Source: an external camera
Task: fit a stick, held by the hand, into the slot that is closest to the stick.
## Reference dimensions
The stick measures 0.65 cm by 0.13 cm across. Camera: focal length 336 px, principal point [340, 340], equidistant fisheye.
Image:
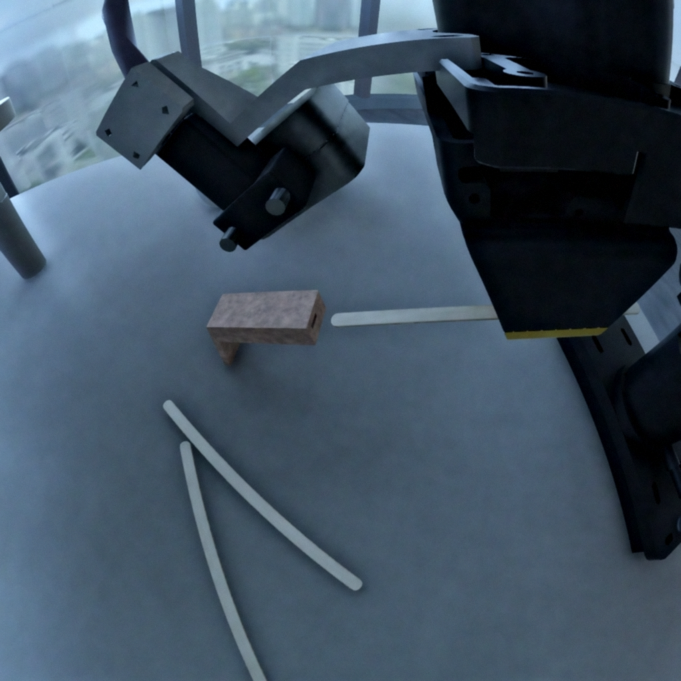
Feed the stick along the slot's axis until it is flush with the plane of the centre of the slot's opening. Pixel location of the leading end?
[313, 320]
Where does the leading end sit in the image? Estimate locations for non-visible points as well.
[331, 320]
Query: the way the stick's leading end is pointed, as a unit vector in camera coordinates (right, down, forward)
[-0.97, 0.04, 0.26]
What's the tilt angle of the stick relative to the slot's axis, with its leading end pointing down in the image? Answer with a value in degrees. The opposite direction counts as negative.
3.9
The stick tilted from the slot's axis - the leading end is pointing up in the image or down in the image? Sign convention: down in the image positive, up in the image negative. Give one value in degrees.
3.9
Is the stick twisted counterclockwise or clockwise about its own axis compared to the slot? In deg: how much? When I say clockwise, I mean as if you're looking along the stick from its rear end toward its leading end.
Hard to tell from this view: somewhere between 8.0° clockwise and 23.0° counterclockwise. A closer look or another angle would help.
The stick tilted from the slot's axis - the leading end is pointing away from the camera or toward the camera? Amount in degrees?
Toward, 3.8°
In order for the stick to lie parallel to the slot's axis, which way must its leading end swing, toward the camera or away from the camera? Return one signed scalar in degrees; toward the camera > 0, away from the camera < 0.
-3.8
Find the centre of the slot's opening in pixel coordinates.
[314, 320]
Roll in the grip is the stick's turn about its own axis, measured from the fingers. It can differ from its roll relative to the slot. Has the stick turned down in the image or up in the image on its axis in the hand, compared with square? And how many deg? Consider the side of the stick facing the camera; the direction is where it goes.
Unclear from this view: probably between 2.0° up and 29.0° down. A closer look or another angle would help.
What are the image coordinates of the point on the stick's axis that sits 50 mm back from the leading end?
[451, 314]
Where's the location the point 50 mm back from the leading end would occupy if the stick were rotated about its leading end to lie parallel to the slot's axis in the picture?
[451, 322]
